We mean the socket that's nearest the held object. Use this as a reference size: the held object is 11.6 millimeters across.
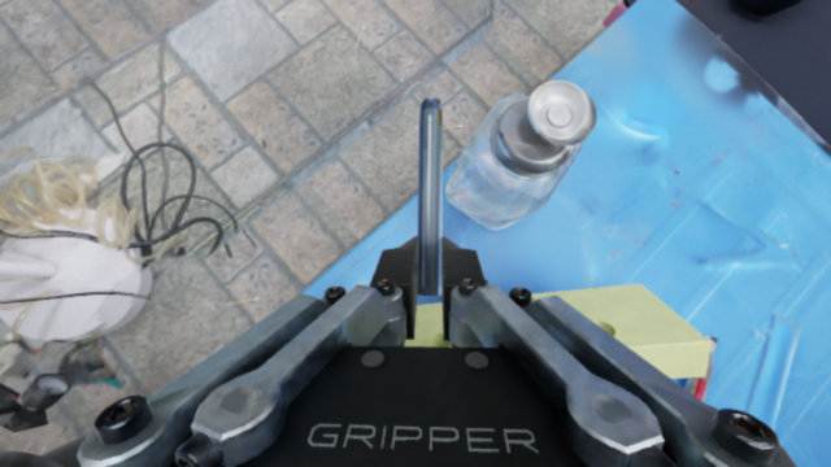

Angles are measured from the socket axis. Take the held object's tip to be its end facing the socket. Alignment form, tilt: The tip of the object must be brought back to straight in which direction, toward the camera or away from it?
The tip must be brought back 22° away from the camera.
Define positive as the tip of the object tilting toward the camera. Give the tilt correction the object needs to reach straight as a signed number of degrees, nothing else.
-22
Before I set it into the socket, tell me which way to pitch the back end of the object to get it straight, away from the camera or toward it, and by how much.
Toward the camera by 22°
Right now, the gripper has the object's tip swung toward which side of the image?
Left
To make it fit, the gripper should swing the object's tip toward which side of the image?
Right
